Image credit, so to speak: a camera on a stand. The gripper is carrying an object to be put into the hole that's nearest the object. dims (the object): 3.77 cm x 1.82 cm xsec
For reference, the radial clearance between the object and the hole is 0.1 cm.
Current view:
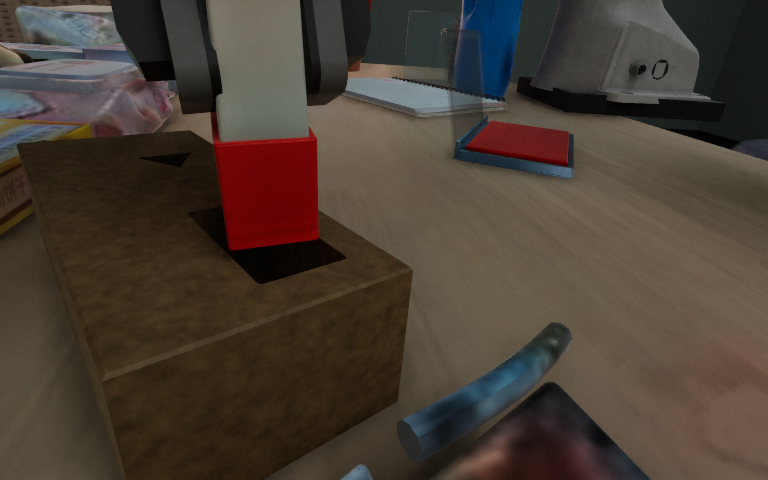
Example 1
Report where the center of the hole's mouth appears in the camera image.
(261, 233)

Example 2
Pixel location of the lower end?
(264, 204)

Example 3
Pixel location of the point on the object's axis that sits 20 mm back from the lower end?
(257, 120)

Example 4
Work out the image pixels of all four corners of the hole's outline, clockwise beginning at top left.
(186, 212), (263, 198), (348, 258), (259, 285)

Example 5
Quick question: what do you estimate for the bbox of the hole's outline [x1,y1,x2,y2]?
[186, 198, 348, 285]

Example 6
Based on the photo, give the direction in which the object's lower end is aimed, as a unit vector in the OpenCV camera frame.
[-0.06, 0.85, 0.52]

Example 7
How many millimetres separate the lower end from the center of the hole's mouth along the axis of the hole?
4.6 mm

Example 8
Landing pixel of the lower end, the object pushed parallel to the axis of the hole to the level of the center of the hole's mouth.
(265, 222)

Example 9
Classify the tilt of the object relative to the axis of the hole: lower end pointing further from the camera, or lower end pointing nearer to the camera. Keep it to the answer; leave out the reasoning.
Further

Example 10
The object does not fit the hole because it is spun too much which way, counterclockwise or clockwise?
clockwise

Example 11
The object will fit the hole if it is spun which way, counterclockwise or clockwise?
counterclockwise

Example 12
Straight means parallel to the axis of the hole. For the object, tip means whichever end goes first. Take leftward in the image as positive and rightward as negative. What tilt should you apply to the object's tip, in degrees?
2.4°

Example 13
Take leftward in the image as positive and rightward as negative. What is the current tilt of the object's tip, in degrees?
-2.4°

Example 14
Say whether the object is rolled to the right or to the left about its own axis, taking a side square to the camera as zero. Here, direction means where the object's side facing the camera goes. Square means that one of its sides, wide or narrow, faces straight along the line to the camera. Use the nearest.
Right

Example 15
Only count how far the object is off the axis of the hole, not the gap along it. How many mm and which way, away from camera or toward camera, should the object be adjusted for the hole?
6.4 mm toward the camera.

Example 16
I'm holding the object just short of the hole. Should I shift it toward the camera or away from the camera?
I should shift it toward the camera.

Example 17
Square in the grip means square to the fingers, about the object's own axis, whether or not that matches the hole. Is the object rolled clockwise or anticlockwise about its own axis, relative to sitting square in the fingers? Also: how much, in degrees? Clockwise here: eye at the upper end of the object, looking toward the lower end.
4.5° clockwise

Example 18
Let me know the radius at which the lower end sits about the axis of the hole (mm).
6.5
